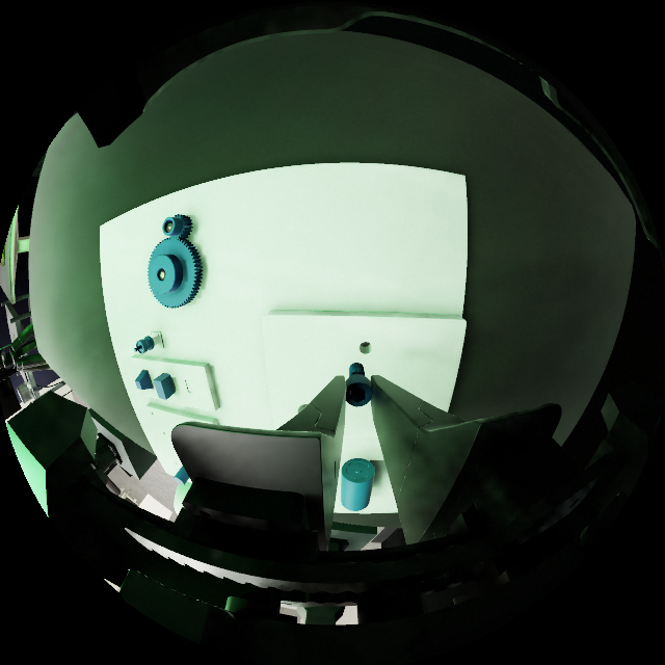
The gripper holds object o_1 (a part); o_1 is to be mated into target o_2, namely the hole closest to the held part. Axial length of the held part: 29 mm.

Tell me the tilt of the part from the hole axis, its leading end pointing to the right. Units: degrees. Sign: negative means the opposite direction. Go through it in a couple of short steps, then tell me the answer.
Leading end at (356, 368)
20 mm back along its center line: (357, 386)
If it were straight, that would be at (356, 387)
The difference has a component of 0.4 px to the right
At about 2.12 px/mm, that's 0.4 / 2.12 = 0.2 mm
Its tail end leans asin(0.2 / 20) = 1° that way, so its leading end points to the left
So: -1

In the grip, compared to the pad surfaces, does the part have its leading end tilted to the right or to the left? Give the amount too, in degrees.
right, 4°

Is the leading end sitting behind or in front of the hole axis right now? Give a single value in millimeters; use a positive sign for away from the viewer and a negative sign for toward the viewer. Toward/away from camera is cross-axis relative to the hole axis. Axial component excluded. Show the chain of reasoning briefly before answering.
Leading end at (356, 368), hole at (365, 348)
Gap along the axis ≈ 38.2 mm
Pushed straight in, it lands at (355, 344)
Its miss has a component of 4.2 px toward the viewer
Scale that way ≈ 1.33 px/mm
Offset = 4.2 / 1.33 = 3.2 mm
So: -3.2

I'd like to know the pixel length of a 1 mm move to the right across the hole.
1.4

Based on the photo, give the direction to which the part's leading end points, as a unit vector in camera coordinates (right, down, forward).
[0.07, -0.28, 0.96]

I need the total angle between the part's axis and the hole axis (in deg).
1°
